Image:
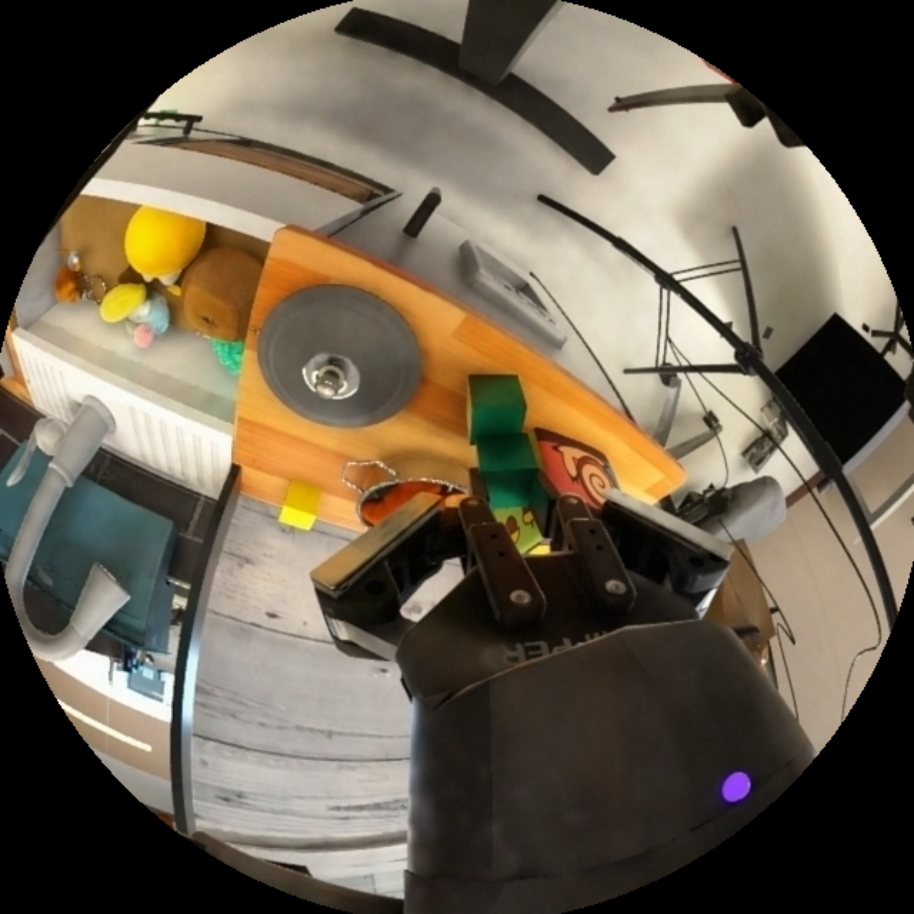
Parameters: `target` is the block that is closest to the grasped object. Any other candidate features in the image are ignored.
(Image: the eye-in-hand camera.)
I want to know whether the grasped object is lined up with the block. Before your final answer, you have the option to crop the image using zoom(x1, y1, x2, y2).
zoom(420, 340, 570, 490)
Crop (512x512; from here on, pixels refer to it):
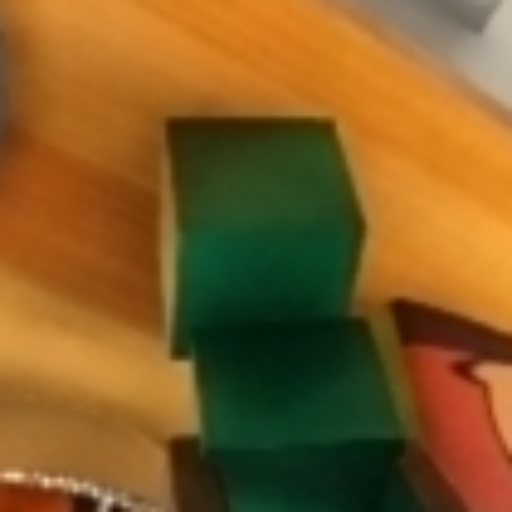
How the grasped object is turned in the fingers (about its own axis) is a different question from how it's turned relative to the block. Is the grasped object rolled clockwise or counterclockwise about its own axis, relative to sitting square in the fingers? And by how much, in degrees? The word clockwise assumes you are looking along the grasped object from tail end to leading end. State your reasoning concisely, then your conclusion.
Across its leading end, its midline runs from (191, 394) to (363, 382)
Square in the fingers, that would run from (192, 389) to (362, 387)
So it's rolled about 5° counterclockwise
Answer: 5° counterclockwise
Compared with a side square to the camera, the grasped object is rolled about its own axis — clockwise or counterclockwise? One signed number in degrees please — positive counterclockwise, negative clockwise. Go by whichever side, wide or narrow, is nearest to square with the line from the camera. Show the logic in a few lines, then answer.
Across its leading end, its midline runs from (191, 394) to (363, 382)
Square to the camera, that would run from (193, 405) to (363, 371)
So it's rolled about 10° clockwise
Answer: -10
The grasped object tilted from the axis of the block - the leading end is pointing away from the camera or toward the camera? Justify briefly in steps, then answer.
If it were straight, the grasped object would be seen about 50° from end-on
It's seen about 41° from end-on
Its tail end leans 50 - 41 = 9° toward the camera, so its leading end points away from the camera
Answer: Away
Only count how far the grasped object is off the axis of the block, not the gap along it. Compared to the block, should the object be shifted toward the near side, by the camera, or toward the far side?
Toward the near side, 18.9 mm.
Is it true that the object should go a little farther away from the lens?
No
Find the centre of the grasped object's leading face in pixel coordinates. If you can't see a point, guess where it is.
(278, 388)
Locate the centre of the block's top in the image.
(264, 298)
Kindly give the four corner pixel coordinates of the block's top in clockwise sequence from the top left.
(176, 229), (369, 227), (341, 358), (169, 362)
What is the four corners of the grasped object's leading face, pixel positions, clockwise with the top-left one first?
(189, 326), (369, 314), (357, 444), (194, 456)
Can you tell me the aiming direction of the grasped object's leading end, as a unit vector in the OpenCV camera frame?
[-0.03, -0.65, 0.76]
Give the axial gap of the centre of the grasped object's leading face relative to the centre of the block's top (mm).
3.1
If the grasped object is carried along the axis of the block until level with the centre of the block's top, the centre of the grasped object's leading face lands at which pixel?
(276, 374)
